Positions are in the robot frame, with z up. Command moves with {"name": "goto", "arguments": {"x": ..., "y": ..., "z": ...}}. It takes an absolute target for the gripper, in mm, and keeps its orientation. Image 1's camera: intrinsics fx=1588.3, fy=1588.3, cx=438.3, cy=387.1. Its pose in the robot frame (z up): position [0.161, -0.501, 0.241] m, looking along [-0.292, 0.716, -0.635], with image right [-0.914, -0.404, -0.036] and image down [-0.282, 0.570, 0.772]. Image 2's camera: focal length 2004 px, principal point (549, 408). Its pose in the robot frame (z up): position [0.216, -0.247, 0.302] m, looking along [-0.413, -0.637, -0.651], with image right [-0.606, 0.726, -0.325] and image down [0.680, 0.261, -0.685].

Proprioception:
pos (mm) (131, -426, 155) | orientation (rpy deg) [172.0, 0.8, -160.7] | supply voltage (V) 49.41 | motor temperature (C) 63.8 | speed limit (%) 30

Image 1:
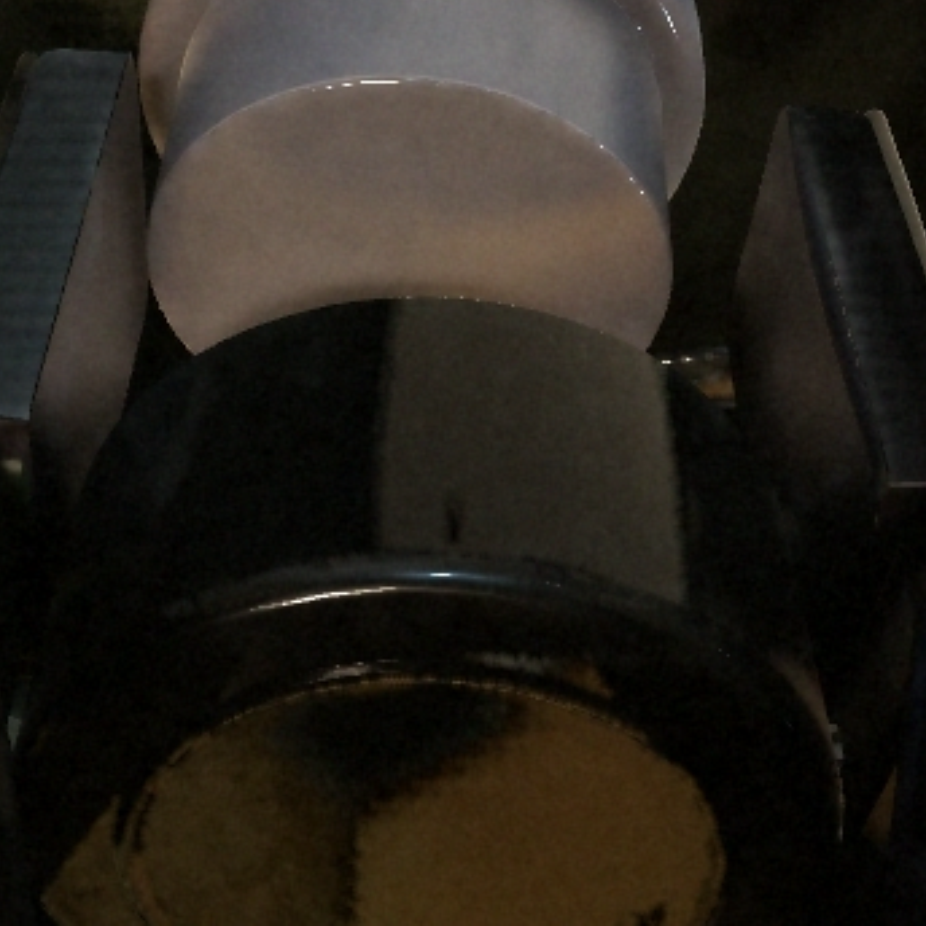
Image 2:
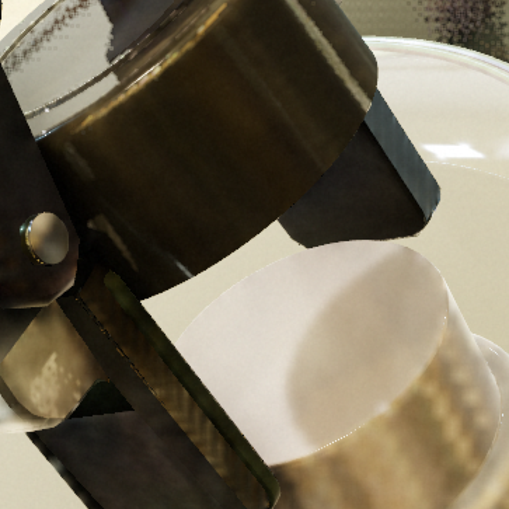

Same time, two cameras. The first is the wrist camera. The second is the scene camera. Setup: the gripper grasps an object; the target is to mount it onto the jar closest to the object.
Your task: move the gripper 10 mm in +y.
{"name": "goto", "arguments": {"x": 131, "y": -416, "z": 155}}
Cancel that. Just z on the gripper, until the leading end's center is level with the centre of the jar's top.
{"name": "goto", "arguments": {"x": 131, "y": -426, "z": 130}}
